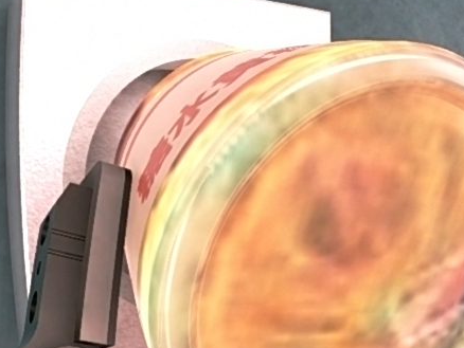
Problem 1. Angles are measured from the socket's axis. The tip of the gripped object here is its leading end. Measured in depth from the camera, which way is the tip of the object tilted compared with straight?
Away from the camera
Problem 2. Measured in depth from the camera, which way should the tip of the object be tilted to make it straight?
Toward the camera
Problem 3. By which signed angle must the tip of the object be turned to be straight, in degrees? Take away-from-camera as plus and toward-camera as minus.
-5°
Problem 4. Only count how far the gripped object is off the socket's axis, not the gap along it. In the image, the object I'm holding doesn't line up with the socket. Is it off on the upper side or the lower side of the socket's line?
upper
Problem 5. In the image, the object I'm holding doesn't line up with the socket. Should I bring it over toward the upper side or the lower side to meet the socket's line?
lower
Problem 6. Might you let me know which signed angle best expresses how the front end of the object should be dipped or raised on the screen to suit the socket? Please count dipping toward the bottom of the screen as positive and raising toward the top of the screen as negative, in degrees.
+14°
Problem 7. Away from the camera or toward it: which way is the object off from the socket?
toward
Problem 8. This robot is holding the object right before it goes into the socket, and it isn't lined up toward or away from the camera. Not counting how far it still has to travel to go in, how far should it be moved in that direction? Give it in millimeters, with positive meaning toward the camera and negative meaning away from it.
-7.3 mm
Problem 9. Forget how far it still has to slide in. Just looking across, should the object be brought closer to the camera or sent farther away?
farther away
